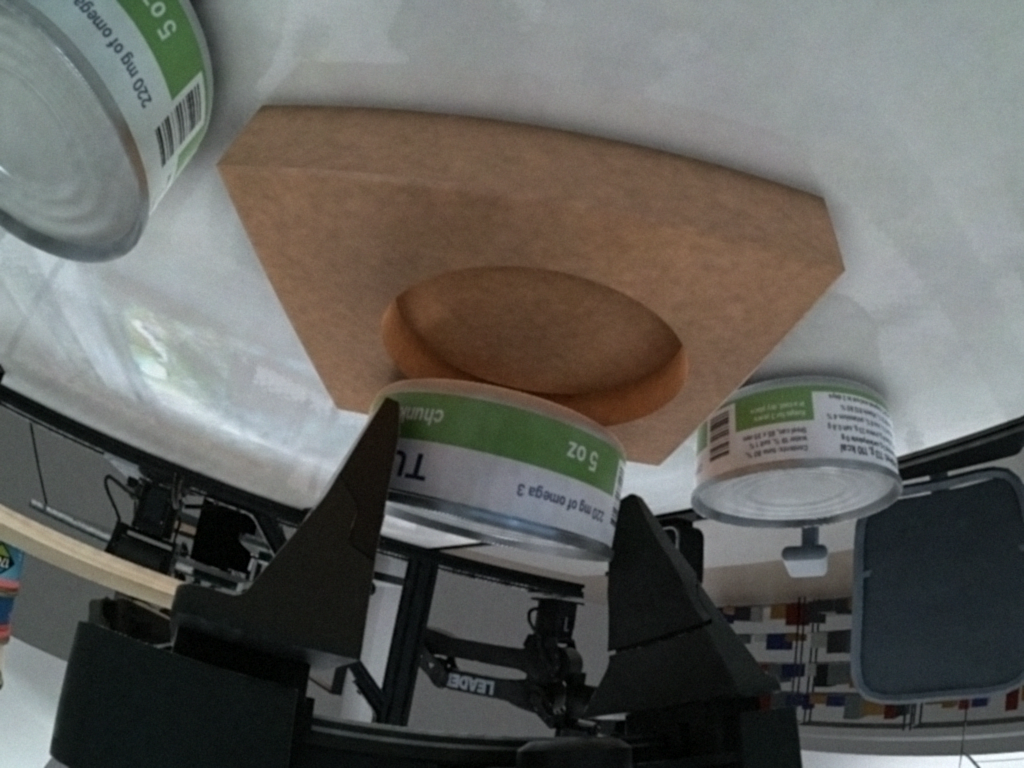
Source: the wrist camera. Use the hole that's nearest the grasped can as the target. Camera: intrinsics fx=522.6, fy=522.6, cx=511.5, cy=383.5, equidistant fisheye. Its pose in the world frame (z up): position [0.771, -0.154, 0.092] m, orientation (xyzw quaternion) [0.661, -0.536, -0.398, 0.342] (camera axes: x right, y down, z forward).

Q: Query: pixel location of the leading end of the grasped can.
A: (500, 427)
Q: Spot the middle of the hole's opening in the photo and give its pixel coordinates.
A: (531, 367)
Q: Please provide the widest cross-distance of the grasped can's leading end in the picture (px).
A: 250
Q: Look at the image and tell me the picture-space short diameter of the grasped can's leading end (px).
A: 70
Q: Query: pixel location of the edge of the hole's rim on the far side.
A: (519, 424)
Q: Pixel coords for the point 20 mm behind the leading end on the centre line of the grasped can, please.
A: (486, 487)
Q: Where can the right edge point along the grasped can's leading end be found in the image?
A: (620, 455)
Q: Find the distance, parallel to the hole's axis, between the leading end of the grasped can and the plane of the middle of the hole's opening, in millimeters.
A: 6.8 mm
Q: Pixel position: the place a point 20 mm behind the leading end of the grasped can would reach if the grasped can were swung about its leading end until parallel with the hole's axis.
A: (489, 486)
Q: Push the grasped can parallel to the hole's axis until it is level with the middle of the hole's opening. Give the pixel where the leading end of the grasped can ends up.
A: (504, 409)
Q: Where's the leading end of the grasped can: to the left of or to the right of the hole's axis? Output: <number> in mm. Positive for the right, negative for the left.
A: -5.9
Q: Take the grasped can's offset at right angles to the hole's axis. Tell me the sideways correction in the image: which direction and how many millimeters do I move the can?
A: Right, 5.9 mm
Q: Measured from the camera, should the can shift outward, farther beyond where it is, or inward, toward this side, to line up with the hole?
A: Inward
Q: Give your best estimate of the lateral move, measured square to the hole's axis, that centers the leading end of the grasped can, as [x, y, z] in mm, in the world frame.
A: [31.5, -4.7, 0.0]
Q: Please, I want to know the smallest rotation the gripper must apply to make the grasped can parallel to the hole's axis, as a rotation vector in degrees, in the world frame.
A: [3, 6, 0]
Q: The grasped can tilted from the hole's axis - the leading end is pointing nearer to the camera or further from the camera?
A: Nearer
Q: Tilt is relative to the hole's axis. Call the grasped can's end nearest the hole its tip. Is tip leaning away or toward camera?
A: toward
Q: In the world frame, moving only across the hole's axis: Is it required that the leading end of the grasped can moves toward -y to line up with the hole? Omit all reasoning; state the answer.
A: Yes
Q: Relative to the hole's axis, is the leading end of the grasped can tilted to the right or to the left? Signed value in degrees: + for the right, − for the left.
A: 3
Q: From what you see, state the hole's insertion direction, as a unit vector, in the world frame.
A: [0.00, 0.00, -1.00]
